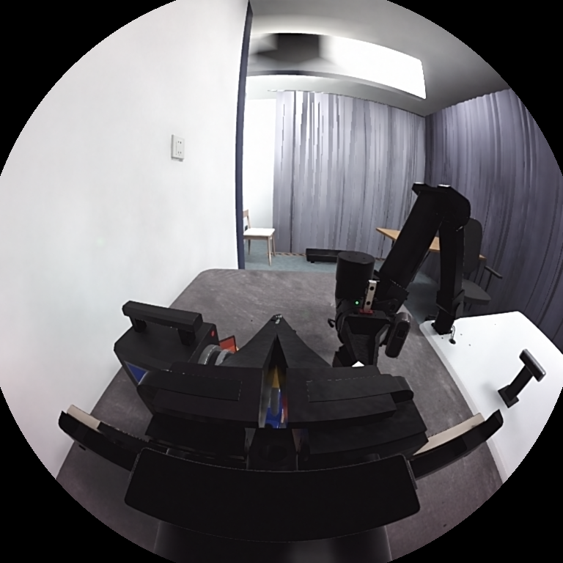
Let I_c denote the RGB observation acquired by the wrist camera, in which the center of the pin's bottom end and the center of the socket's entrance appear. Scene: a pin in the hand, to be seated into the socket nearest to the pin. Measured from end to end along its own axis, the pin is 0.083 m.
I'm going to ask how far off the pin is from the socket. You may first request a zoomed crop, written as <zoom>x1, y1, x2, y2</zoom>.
<zoom>240, 350, 340, 450</zoom>
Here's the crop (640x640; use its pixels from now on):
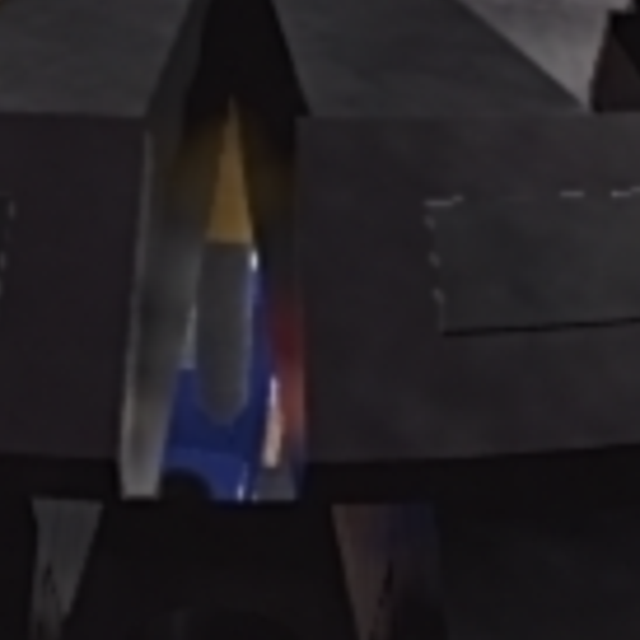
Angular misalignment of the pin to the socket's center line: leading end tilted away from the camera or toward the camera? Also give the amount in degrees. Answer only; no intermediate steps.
Toward, 1°
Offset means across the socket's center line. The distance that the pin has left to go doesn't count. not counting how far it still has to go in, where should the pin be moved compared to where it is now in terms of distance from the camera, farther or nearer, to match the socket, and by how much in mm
nearer, 7.9 mm
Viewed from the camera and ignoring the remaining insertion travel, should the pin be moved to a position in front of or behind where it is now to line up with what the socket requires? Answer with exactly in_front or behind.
in_front
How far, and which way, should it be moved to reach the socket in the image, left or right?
6.0 mm left
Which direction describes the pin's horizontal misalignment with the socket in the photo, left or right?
Right
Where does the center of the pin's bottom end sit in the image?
(221, 412)
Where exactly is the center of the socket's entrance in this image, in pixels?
(179, 496)
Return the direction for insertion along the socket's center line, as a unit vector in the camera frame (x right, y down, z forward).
[-0.02, 0.90, 0.43]
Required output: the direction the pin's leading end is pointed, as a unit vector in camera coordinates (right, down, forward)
[-0.03, 0.91, 0.42]
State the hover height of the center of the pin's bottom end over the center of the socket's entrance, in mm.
11.6 mm
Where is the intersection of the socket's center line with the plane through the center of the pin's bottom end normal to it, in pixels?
(177, 462)
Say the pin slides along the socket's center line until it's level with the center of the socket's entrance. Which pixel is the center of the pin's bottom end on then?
(221, 447)
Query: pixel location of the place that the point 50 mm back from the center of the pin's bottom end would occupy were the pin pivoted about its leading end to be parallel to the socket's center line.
(221, 203)
